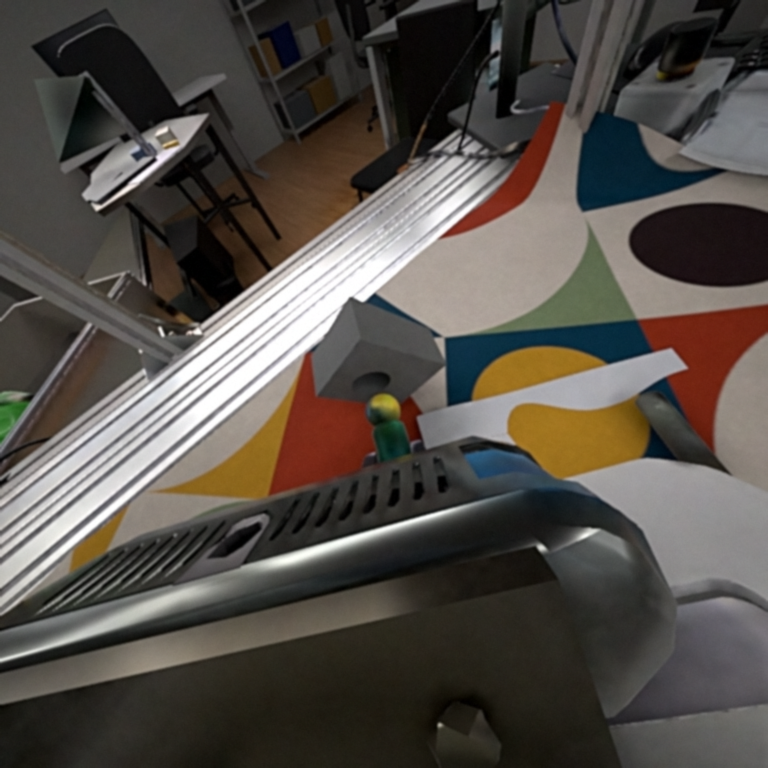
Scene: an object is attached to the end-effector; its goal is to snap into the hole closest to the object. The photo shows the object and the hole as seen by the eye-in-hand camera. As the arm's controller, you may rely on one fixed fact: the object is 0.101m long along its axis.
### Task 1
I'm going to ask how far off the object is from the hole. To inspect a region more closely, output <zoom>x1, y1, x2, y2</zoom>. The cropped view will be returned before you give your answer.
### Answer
<zoom>310, 360, 430, 480</zoom>
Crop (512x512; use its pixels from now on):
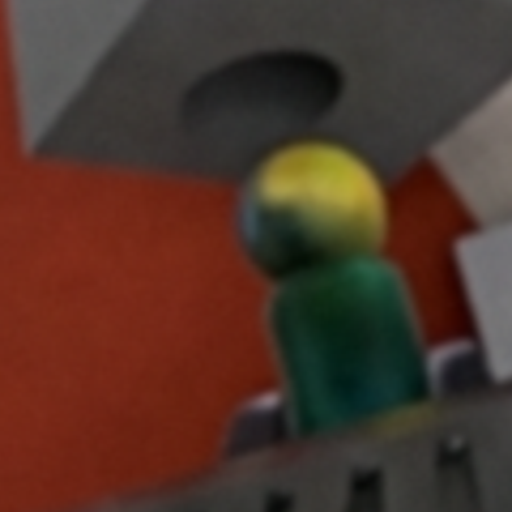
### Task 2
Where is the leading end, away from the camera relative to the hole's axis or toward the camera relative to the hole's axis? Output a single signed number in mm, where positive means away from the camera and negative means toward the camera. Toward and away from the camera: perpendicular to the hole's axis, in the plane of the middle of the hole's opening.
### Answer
0.8
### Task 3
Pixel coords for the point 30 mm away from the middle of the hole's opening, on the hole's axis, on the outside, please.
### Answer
(299, 246)
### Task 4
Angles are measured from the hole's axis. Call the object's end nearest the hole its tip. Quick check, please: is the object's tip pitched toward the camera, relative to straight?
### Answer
Yes
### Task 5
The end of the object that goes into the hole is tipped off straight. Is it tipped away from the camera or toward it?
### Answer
toward
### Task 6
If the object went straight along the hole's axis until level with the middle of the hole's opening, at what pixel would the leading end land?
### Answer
(275, 99)
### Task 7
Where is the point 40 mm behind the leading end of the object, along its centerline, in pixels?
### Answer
(355, 372)
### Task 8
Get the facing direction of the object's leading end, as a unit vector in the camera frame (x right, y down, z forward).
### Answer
[-0.28, -0.91, 0.31]
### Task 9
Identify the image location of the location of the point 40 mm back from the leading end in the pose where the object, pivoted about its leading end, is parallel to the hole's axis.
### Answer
(348, 362)
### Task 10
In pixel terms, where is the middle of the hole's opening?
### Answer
(261, 101)
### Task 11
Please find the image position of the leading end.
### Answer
(290, 151)
